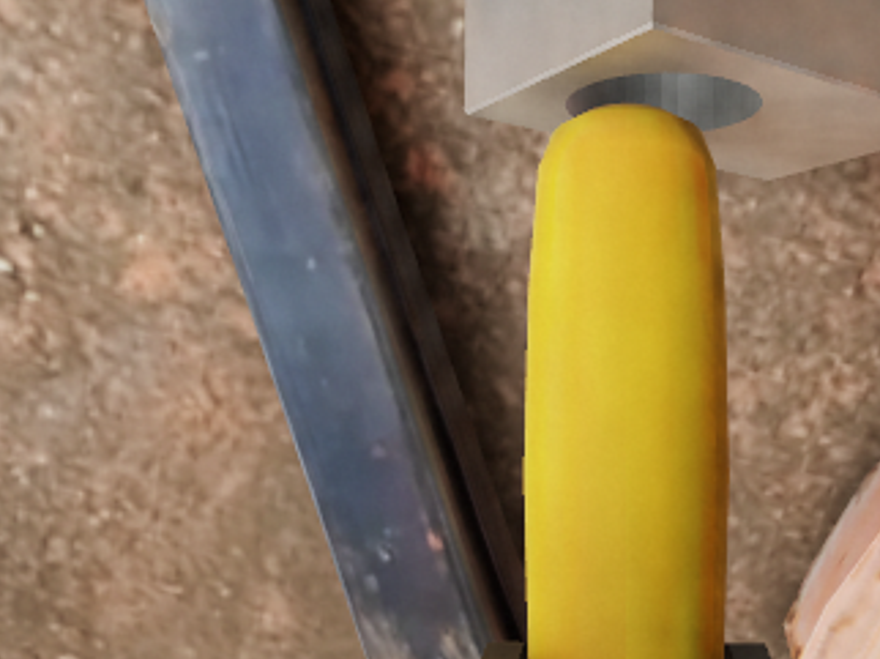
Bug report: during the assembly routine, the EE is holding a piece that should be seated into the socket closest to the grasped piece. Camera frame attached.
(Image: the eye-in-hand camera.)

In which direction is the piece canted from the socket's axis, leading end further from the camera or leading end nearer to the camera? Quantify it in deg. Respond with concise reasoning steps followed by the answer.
If it were straight, the piece would be seen about 73° from end-on
It's seen about 69° from end-on
Its back end leans 73 - 69 = 4° nearer to the camera, so its leading end points further from the camera
Answer: further, 4 degrees
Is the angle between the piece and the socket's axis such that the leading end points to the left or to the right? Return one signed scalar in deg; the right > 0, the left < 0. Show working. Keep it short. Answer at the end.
Leading end at (627, 119)
50 mm back along its center line: (626, 474)
If it were straight, that would be at (624, 475)
The difference has a component of 2.3 px to the right
At about 7.28 px/mm, that's 2.3 / 7.28 = 0.3 mm
Its back end leans asin(0.3 / 50) = 0° that way
Answer: 0
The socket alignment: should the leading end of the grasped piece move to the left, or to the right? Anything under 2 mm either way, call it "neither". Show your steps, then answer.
Leading end at (627, 119), socket at (663, 106)
Gap along the axis ≈ 3.5 mm
Pushed straight in, it lands at (627, 95)
Its miss has a component of 36.0 px to the left
Scale that way ≈ 6.99 px/mm
Offset = 36.0 / 6.99 = 5.2 mm
Answer: right
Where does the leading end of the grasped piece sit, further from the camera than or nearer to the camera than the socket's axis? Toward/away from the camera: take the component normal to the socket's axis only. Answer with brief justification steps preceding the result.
Leading end at (627, 119), socket at (663, 106)
Gap along the axis ≈ 3.5 mm
Pushed straight in, it lands at (627, 95)
Its miss has a component of 11.6 px nearer to the camera
Scale that way ≈ 2.23 px/mm
Offset = 11.6 / 2.23 = 5.2 mm
Answer: nearer
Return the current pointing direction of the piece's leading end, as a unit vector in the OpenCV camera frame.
[0.01, -0.99, 0.11]
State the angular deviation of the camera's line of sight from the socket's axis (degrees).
72 degrees
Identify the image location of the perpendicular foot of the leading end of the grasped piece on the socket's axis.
(663, 130)
